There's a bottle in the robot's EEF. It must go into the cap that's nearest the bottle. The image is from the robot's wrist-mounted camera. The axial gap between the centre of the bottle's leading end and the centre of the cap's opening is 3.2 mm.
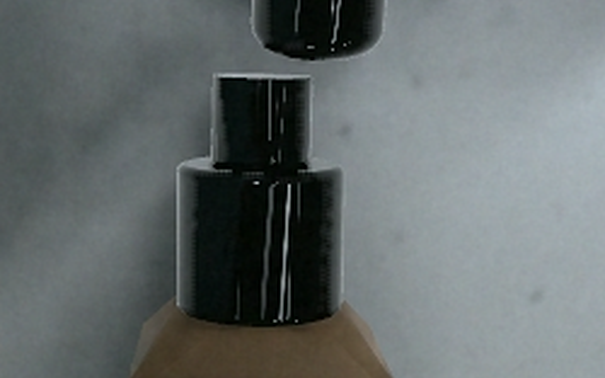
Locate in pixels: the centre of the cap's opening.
(316, 46)
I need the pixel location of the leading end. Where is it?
(262, 75)
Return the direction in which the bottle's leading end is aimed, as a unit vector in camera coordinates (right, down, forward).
[0.01, -1.00, -0.10]
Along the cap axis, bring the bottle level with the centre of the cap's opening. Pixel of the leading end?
(263, 48)
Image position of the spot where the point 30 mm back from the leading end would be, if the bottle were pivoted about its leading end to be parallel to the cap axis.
(255, 310)
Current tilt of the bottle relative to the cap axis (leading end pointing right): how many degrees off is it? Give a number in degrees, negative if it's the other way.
-1.5
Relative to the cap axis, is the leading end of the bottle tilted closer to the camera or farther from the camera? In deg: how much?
Farther, 14.9°
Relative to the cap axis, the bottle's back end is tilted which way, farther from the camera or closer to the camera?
Closer
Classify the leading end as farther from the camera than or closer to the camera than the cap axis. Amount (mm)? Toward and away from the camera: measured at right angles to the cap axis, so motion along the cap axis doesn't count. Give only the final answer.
Closer, 1.7 mm
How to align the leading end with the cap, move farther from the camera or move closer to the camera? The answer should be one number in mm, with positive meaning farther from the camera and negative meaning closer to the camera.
1.7
